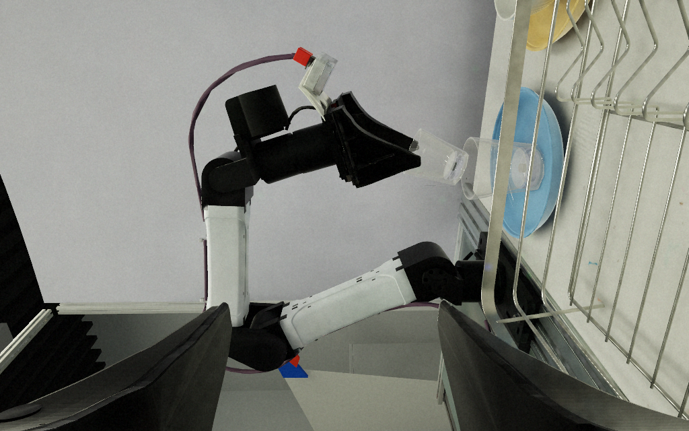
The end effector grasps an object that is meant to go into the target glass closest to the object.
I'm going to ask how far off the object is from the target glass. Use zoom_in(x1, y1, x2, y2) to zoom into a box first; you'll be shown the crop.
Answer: zoom_in(390, 110, 510, 230)
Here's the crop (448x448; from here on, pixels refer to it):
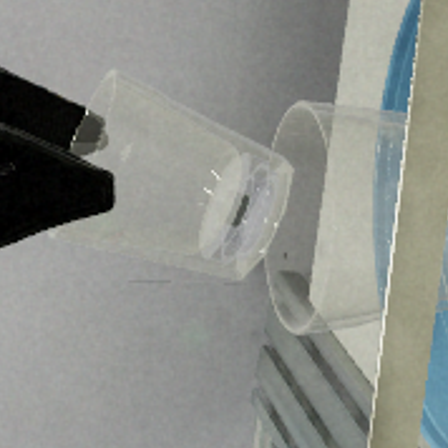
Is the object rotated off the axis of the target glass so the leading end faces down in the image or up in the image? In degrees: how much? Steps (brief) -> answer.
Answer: Leading end at (263, 219)
50 mm back along its center line: (130, 171)
If it were straight, that would be at (121, 221)
The difference has a component of 49.5 px up in the image
At about 2.86 px/mm, that's 49.5 / 2.86 = 17.3 mm
Its rear end leans asin(17.3 / 50) = 20° that way, so its leading end points down in the image
So: Down, 20°
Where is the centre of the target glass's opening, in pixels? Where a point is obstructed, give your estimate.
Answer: (296, 218)
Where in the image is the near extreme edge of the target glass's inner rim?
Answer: (332, 218)
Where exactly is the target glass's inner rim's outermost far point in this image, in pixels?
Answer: (265, 218)
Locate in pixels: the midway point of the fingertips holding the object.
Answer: (100, 133)
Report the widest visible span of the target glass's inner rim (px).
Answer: 222 px
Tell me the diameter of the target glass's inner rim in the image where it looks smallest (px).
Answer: 67 px
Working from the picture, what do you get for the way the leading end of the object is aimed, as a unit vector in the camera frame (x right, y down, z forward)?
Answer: [0.94, 0.33, 0.05]
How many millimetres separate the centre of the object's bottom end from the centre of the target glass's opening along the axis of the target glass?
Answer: 11.2 mm
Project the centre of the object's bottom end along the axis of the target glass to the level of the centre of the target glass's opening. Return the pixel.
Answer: (295, 219)
